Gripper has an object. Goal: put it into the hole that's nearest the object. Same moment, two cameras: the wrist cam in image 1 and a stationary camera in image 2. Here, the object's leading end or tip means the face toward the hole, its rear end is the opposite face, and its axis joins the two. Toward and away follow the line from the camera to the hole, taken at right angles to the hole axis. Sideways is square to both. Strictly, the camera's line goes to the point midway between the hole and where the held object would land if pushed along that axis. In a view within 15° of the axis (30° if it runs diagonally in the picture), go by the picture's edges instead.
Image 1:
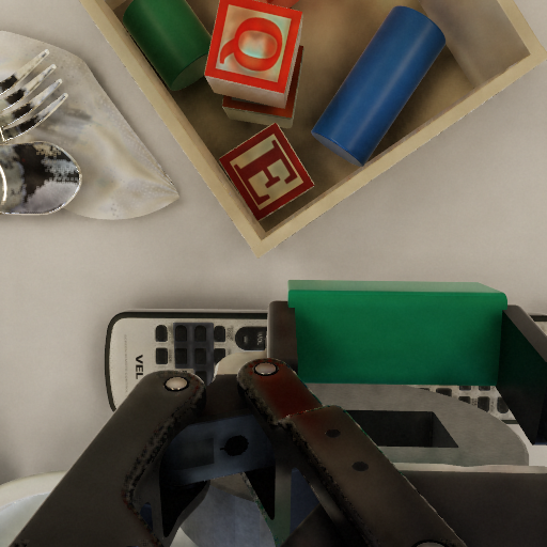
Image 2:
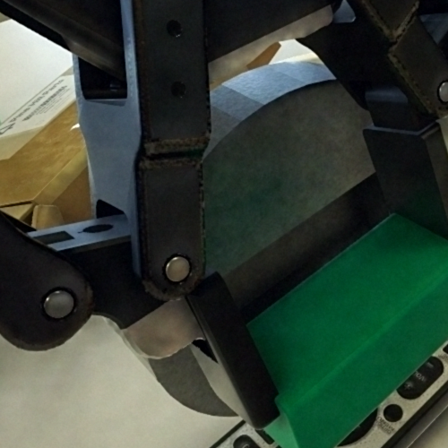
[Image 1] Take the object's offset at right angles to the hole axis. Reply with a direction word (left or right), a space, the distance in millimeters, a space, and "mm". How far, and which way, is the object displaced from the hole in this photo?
right 12.8 mm
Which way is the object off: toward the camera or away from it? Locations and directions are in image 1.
Toward the camera, 2.6 mm.
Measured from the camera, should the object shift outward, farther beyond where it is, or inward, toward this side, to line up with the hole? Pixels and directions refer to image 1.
Outward
